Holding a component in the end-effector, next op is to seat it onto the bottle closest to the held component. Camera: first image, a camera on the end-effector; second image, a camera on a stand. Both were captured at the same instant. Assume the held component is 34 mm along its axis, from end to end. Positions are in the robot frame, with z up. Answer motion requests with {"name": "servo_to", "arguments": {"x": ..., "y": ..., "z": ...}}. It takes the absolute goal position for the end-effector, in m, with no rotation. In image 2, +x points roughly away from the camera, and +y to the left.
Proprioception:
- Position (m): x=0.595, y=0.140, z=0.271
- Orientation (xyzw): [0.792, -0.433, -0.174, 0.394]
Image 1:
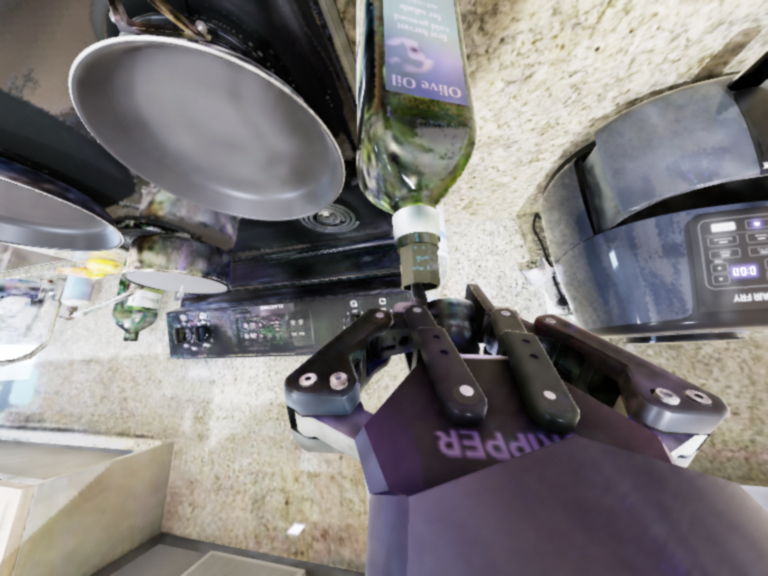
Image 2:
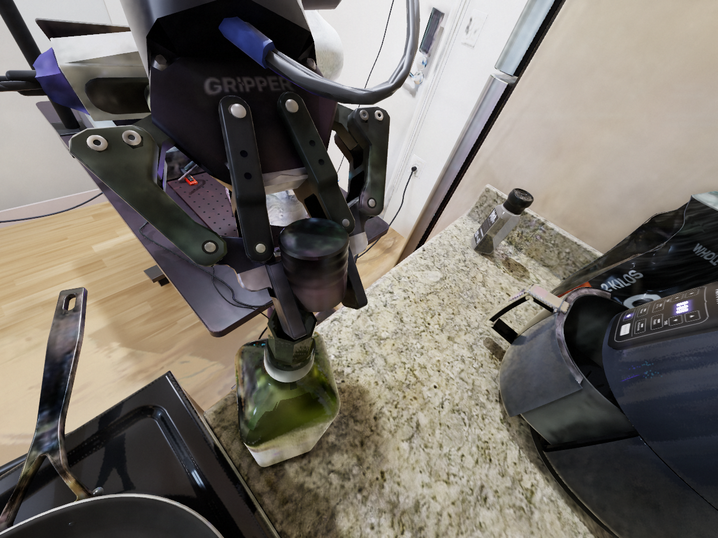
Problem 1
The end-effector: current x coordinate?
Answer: 0.595
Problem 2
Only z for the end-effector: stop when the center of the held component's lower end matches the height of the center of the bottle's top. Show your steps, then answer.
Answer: Now at x=0.595, y=0.140, z=0.271
Move by x=0.000, y=0.000, z=-0.015
x: 0.595 + 0.000 = 0.595
y: 0.140 + 0.000 = 0.140
z: 0.271 - 0.015 = 0.256
Final answer: {"name": "servo_to", "arguments": {"x": 0.595, "y": 0.140, "z": 0.256}}
